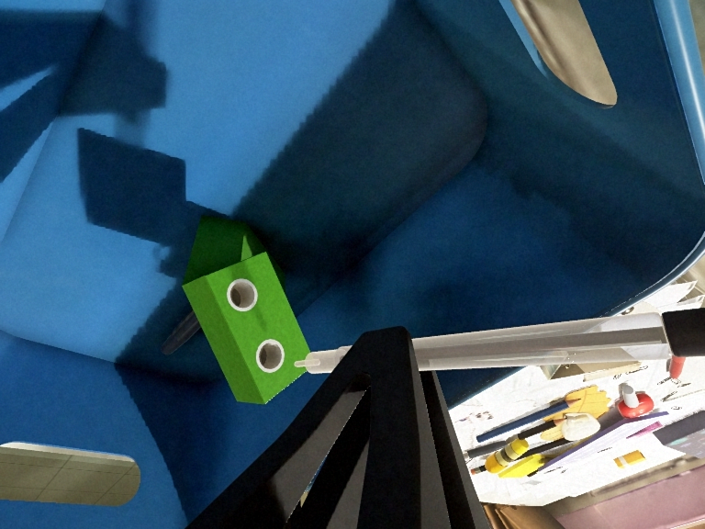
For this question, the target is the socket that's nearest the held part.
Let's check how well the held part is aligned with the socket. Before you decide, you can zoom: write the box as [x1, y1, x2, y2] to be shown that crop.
[240, 300, 360, 420]
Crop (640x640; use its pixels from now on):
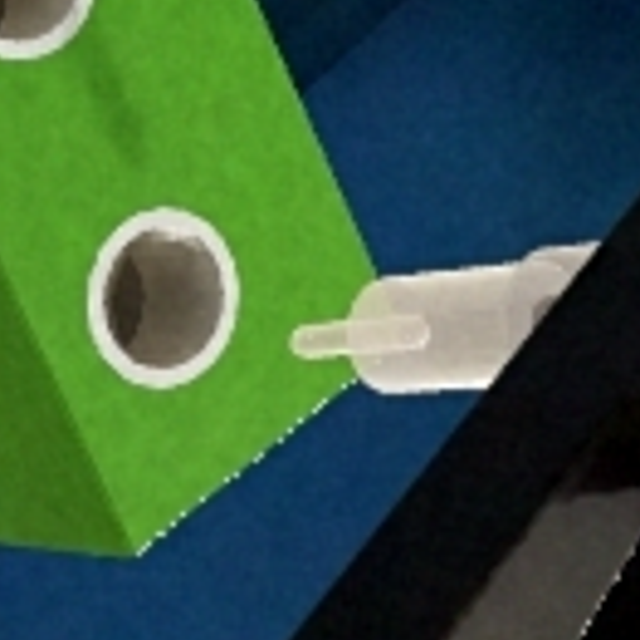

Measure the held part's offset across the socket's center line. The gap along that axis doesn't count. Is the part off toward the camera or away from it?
away

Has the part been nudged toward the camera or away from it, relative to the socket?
Away from it

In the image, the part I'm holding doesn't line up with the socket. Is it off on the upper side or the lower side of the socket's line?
lower

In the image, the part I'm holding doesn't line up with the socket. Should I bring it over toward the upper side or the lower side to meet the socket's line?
upper

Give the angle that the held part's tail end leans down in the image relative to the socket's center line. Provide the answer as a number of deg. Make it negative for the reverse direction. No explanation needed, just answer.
-2

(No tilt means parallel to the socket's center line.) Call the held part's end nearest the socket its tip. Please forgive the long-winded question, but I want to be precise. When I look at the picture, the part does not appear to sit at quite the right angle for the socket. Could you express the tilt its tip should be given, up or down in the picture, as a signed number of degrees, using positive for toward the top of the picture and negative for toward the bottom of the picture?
+2°

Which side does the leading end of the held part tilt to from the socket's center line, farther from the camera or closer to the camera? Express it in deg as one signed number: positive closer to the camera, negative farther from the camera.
4

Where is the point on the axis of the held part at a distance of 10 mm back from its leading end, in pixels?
x=401, y=333

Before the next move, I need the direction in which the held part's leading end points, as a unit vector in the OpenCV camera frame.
[-0.75, 0.23, 0.62]

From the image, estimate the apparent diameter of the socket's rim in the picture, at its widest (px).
143

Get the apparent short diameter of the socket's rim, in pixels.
119

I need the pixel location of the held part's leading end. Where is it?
x=296, y=342

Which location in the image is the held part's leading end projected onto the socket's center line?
x=230, y=292

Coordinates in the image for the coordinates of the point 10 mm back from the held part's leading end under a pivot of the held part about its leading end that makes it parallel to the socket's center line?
x=392, y=338

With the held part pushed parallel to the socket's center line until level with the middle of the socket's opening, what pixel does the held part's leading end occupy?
x=229, y=344

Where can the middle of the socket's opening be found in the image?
x=165, y=297
